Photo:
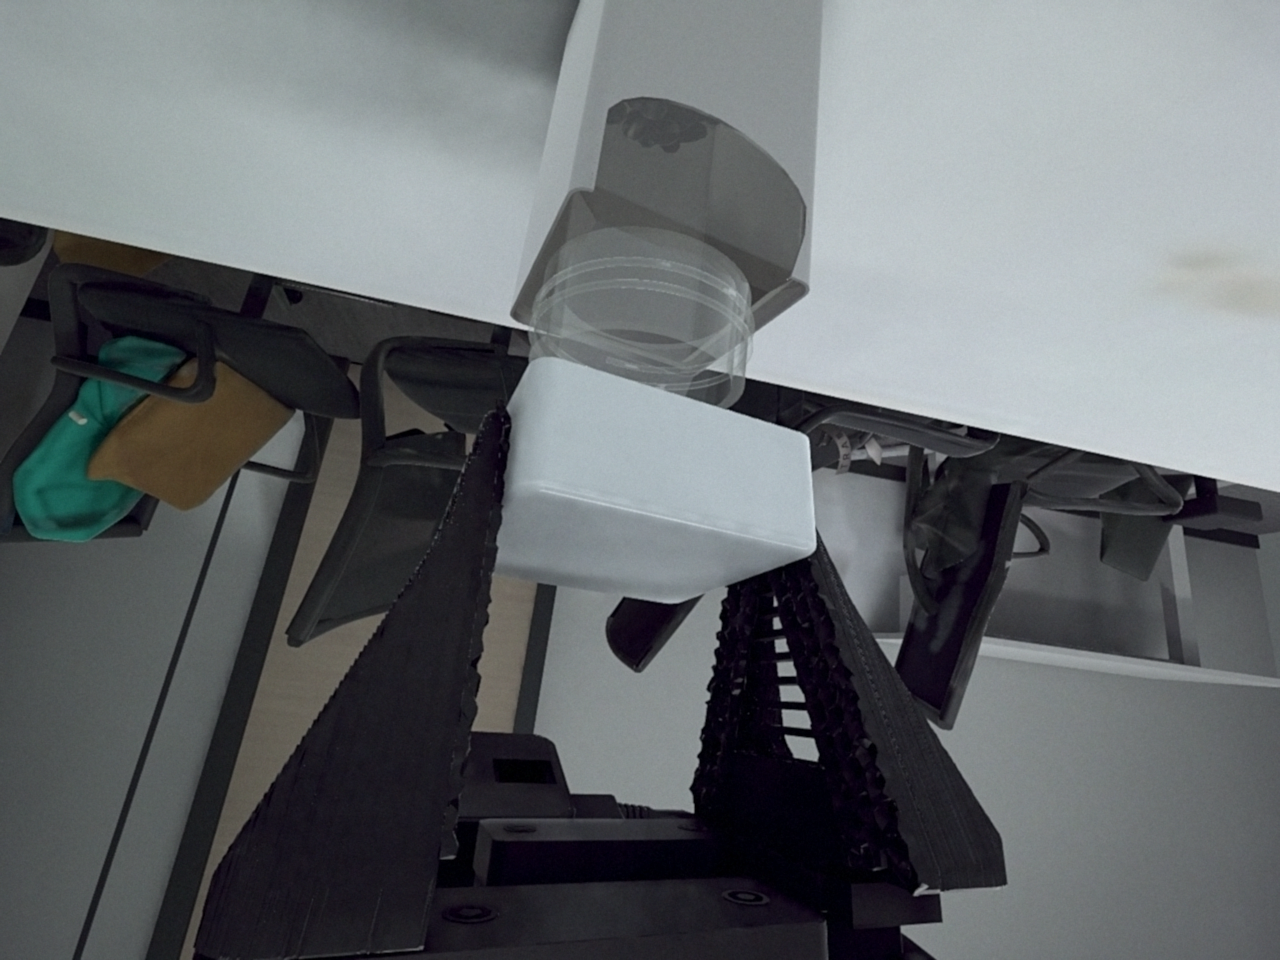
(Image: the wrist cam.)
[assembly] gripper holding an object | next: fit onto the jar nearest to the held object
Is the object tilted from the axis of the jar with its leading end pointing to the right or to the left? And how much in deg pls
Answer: Left, 3°
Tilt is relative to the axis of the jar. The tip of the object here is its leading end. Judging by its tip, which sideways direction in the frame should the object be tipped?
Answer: Right
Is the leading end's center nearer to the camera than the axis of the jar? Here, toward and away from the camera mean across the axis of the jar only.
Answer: Yes
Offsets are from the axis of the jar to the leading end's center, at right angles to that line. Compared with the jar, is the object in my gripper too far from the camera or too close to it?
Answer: It's too close to the camera.
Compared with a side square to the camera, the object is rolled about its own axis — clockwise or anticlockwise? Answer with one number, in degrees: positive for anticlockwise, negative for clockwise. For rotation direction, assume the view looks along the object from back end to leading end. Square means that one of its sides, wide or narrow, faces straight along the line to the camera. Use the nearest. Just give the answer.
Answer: -22
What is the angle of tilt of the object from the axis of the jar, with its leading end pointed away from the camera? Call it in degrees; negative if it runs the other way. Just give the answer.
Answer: 8
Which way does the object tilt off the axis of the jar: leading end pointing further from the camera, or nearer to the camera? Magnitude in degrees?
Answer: Further, 8°
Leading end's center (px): (626, 458)
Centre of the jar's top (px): (636, 379)
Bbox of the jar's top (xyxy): [529, 321, 744, 421]
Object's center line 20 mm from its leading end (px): (620, 542)
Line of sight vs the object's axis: 64°
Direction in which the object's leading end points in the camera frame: [0.05, -0.91, 0.41]
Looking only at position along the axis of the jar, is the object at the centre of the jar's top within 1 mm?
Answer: No
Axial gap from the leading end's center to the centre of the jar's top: 21.3 mm
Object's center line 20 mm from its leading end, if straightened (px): (614, 545)
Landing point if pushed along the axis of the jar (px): (637, 373)
